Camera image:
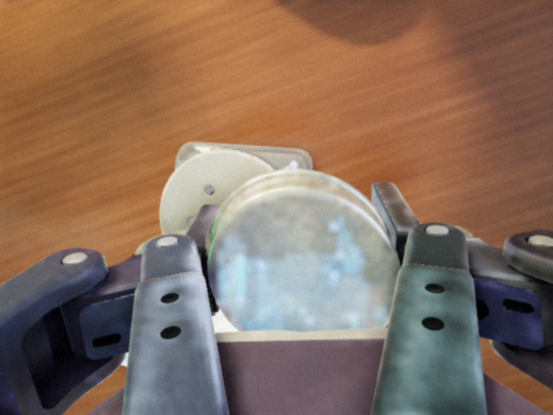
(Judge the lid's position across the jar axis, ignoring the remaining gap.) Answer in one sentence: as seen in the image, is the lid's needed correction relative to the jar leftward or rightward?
Its needed correction is leftward.

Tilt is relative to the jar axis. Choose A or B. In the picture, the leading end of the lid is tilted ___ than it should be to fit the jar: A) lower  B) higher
B

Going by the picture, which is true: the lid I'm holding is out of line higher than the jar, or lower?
lower

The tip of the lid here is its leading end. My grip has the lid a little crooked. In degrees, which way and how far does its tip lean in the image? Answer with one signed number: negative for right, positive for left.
4°
